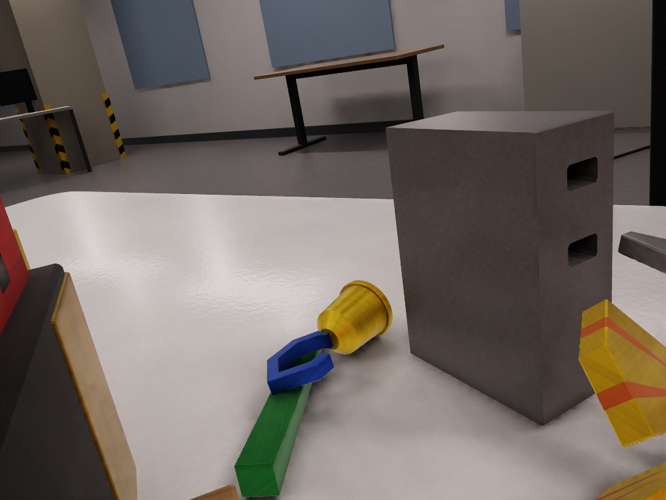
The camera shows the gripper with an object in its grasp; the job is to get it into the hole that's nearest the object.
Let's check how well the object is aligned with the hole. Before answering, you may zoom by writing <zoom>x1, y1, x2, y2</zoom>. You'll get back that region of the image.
<zoom>530, 170, 650, 290</zoom>
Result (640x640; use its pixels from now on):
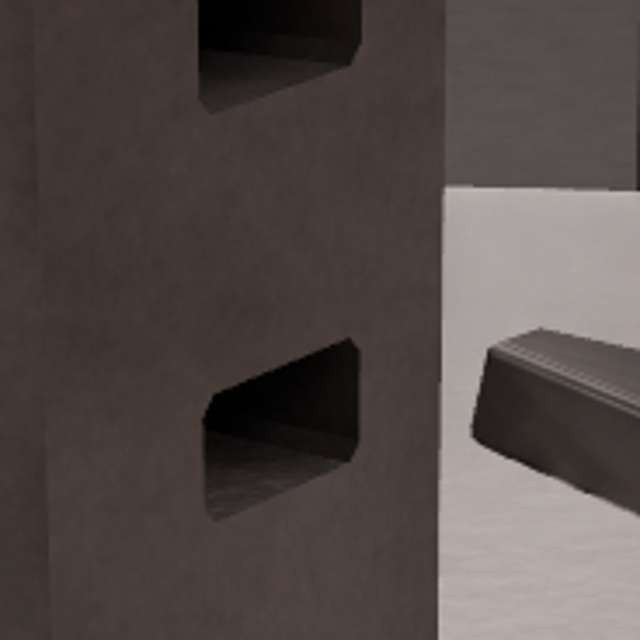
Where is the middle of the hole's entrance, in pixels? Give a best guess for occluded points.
(283, 429)
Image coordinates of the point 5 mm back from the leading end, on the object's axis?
(606, 417)
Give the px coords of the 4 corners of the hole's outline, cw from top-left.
(202, 398), (360, 332), (359, 458), (204, 528)
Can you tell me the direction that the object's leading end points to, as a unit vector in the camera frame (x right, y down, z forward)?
[-0.57, -0.31, 0.76]
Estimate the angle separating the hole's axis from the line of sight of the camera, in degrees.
56
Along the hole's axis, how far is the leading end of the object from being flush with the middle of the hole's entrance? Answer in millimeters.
8.2 mm
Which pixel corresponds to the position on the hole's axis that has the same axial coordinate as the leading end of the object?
(447, 466)
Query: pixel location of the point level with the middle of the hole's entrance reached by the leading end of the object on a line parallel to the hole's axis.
(328, 349)
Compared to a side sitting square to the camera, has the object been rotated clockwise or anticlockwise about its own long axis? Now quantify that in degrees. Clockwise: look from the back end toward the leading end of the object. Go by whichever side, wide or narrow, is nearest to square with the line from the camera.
20° anticlockwise
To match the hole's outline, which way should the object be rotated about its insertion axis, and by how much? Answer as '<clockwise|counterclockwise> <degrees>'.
counterclockwise 6
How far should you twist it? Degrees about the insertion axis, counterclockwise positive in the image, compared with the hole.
+6
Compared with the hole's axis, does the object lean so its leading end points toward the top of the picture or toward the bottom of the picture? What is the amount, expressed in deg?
6° up
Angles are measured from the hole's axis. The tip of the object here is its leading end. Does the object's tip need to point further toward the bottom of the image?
Yes
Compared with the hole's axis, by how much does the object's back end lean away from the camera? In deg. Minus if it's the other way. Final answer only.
5
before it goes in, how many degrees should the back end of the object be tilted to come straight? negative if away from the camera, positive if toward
+5°
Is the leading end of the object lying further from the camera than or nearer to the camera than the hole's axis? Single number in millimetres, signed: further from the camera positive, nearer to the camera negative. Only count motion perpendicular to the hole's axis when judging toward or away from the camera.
1.9
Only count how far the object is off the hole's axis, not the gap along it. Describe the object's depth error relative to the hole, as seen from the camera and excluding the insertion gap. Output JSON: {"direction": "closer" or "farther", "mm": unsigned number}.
{"direction": "farther", "mm": 1.9}
